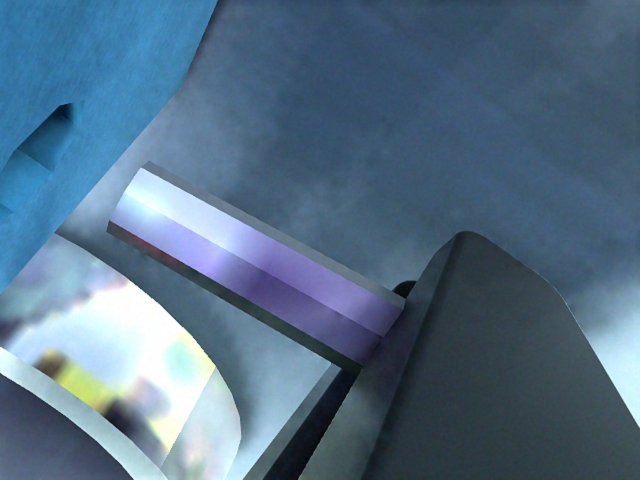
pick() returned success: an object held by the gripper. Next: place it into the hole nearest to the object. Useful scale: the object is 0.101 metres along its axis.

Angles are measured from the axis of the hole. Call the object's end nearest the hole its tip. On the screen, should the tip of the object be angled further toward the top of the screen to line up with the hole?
Yes

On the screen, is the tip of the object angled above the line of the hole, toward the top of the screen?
No

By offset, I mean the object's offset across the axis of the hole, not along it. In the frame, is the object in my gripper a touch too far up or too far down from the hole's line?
up

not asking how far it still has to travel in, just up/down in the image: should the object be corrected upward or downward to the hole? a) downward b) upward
a

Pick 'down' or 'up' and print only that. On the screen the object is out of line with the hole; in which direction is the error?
up
